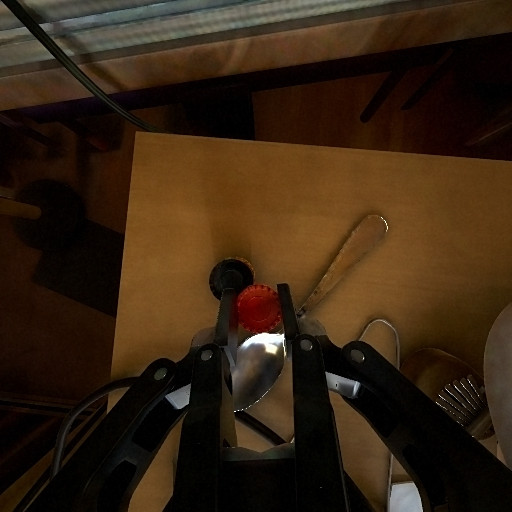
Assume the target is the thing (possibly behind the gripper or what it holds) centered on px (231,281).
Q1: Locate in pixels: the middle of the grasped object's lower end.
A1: (258, 307)
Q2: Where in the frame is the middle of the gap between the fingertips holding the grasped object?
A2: (256, 295)
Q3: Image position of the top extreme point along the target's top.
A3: (231, 258)
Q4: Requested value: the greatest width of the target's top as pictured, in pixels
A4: 46 px
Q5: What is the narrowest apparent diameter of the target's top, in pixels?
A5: 44 px
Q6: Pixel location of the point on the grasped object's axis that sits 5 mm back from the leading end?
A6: (258, 309)
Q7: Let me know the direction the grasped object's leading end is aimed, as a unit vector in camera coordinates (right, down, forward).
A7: [0.06, 0.00, 1.00]
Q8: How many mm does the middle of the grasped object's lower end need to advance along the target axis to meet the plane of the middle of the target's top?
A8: Can't tell exactly when looking along the axis: roughly 0 to 11 mm. A side view would help.
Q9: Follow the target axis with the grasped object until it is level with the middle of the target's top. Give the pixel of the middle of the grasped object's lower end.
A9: (258, 305)
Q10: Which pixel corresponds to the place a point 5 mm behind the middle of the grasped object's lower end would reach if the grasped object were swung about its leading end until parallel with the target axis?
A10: (258, 309)
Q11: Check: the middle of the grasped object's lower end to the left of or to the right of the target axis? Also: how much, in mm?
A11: right, 20 mm
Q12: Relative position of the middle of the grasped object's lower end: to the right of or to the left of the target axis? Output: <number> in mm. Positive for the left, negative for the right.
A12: -20
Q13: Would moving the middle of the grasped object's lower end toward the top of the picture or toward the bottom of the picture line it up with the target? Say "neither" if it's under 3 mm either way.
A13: up
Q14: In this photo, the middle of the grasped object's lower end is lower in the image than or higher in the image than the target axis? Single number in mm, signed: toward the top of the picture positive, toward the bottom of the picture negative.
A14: -17
